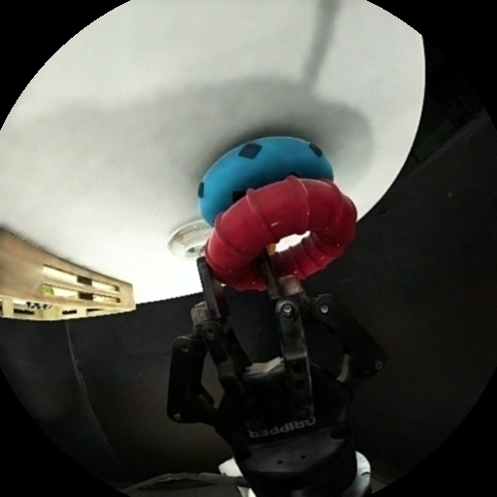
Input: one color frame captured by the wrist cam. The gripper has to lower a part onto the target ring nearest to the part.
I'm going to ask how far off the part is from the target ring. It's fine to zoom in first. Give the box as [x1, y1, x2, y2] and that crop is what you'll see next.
[120, 90, 340, 310]
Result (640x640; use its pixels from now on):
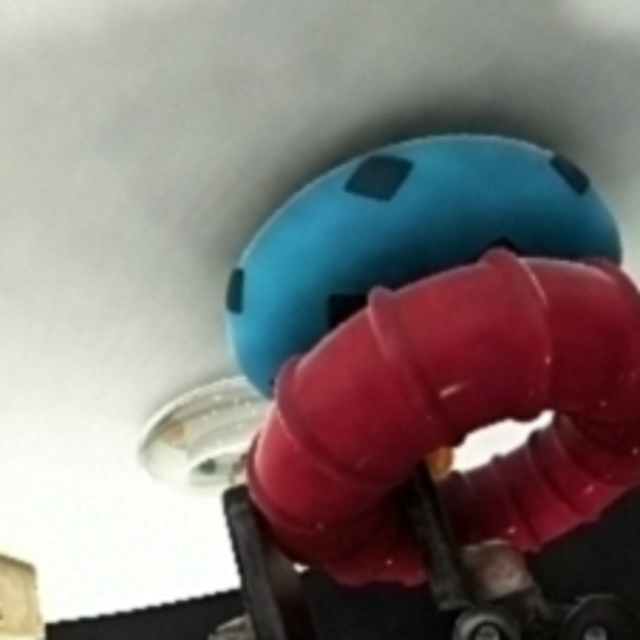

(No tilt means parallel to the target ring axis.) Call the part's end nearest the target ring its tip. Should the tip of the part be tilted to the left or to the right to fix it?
The tip should be tilted to the right.

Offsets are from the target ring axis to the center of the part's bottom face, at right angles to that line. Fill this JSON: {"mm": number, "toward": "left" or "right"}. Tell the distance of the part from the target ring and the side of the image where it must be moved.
{"mm": 1.3, "toward": "right"}

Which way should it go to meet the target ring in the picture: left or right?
Right

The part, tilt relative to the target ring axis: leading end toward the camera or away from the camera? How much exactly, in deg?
Away, 15.0 degrees

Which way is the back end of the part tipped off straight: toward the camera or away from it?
The back end is tipped toward the camera.
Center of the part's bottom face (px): [459, 401]
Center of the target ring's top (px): [450, 357]
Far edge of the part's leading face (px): [487, 476]
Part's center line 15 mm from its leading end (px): [482, 456]
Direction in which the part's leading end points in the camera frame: [-0.24, -0.82, 0.51]
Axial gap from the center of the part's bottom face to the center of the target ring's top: 11.2 mm
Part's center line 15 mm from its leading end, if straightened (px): [480, 463]
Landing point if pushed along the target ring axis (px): [444, 357]
